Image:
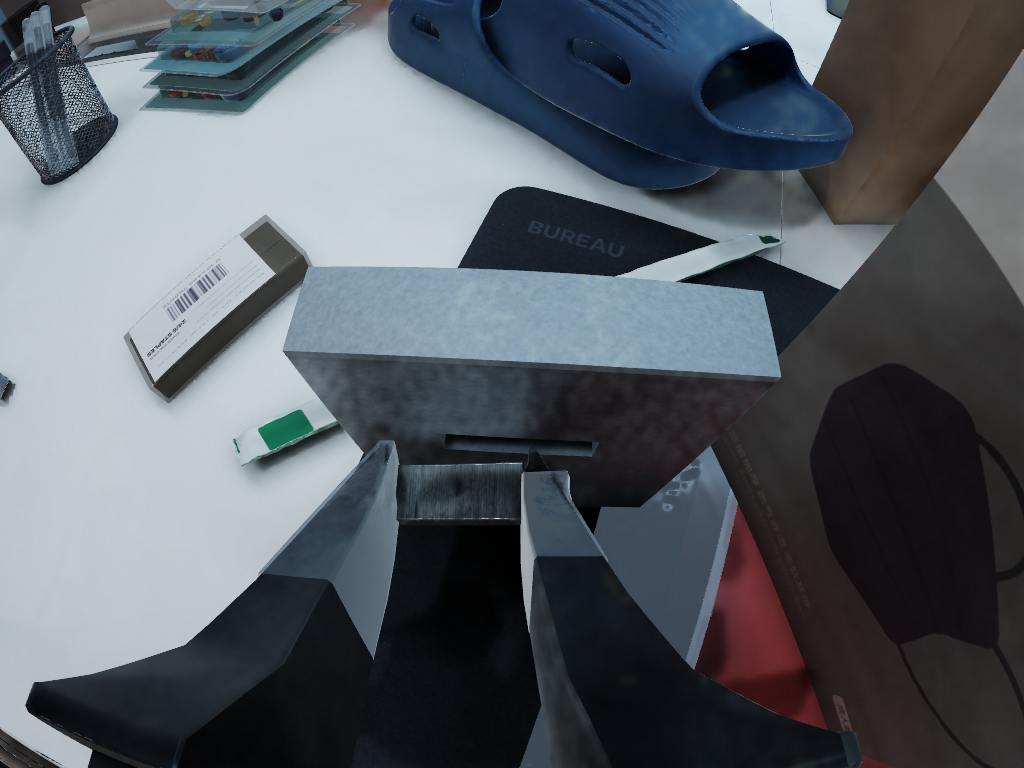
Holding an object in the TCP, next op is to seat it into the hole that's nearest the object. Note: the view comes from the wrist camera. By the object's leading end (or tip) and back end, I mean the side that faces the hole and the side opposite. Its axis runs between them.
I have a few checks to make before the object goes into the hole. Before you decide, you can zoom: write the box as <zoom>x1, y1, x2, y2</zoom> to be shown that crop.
<zoom>210, 260, 610, 660</zoom>
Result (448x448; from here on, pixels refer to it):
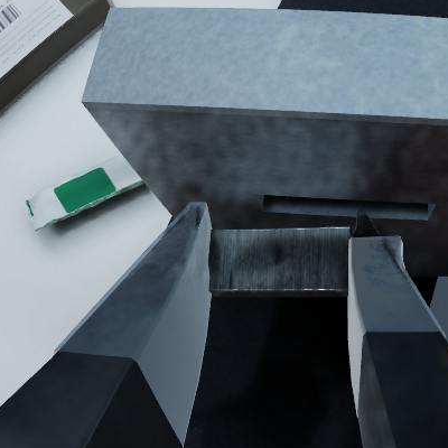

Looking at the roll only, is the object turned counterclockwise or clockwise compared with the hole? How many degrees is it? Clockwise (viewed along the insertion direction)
Counterclockwise, 10°

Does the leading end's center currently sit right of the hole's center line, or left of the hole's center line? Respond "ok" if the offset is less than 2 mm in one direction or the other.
Left

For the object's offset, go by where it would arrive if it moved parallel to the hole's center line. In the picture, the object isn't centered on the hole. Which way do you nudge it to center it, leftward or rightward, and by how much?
Rightward, 13.0 mm

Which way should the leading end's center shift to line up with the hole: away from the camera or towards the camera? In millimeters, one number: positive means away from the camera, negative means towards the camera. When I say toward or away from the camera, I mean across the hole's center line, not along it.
-3.0

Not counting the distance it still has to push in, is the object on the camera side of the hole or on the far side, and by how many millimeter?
On the far side, 3.0 mm.

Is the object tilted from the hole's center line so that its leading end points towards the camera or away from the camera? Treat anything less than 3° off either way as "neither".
neither

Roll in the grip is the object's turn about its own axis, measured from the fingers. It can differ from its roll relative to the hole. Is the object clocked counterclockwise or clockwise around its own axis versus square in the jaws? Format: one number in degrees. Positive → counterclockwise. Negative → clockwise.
10

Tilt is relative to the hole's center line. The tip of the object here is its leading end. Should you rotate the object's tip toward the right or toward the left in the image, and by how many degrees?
Toward the right, 2°

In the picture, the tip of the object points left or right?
left
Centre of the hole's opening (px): [345, 208]
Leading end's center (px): [277, 232]
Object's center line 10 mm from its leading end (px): [274, 281]
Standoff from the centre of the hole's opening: 5.0 mm
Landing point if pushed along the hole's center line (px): [279, 208]
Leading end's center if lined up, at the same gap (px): [344, 233]
